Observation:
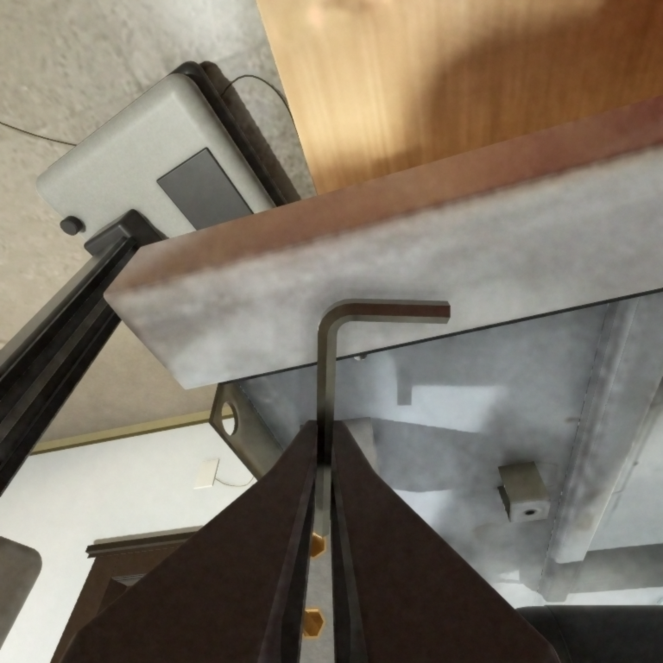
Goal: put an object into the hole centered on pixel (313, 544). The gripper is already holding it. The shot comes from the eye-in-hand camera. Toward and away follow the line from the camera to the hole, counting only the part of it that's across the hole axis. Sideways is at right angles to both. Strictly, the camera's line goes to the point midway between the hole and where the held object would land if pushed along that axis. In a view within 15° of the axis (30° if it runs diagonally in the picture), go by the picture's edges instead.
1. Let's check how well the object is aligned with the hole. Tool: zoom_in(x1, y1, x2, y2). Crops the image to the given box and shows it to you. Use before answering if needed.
zoom_in(260, 430, 420, 590)
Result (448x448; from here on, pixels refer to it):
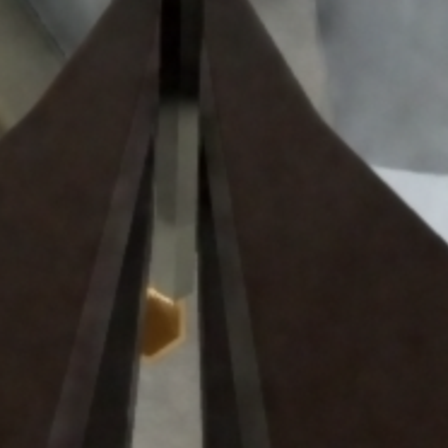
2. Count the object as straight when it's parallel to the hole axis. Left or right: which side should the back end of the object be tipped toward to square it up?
Left
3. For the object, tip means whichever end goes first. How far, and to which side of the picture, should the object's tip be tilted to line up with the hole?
16° to the right
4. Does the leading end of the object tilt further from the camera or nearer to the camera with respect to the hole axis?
Nearer
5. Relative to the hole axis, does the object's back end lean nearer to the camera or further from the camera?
Further
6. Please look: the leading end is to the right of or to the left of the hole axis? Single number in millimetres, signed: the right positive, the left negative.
5
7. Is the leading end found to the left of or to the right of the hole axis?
Right
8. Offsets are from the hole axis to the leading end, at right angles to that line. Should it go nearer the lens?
No
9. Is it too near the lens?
Yes
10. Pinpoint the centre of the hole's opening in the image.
[149, 322]
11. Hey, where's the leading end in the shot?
[174, 281]
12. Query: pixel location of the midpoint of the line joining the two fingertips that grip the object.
[181, 18]
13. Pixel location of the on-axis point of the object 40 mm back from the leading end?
[186, 34]
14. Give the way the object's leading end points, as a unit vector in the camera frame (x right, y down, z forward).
[-0.04, 0.88, 0.47]
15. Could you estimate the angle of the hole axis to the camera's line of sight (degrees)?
24°
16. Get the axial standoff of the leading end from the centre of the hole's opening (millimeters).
22 mm
